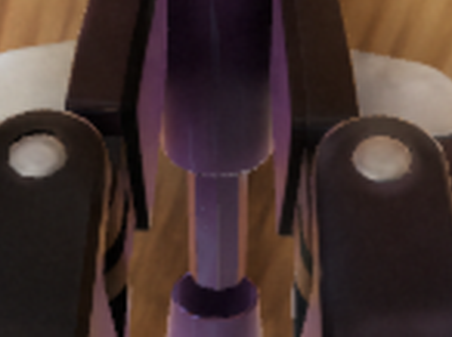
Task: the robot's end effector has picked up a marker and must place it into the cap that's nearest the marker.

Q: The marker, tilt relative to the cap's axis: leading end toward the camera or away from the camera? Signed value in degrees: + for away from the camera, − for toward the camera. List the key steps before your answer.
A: Leading end at (217, 272)
30 mm back along its center line: (217, 127)
If it were straight, that would be at (221, 125)
The difference has a component of 1.8 px toward the camera
At about 3.45 px/mm, that's 1.8 / 3.45 = 0.5 mm
Its tail end leans asin(0.5 / 30) = 1° that way, so its leading end points away from the camera
=> 1
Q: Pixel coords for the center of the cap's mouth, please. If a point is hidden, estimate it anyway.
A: (215, 293)
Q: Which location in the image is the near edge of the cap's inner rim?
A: (214, 319)
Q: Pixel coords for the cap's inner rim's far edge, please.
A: (215, 268)
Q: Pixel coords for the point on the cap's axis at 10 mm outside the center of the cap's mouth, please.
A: (216, 252)
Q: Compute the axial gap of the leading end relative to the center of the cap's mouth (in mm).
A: 7.1 mm
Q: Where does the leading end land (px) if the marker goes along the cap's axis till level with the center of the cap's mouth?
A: (216, 301)
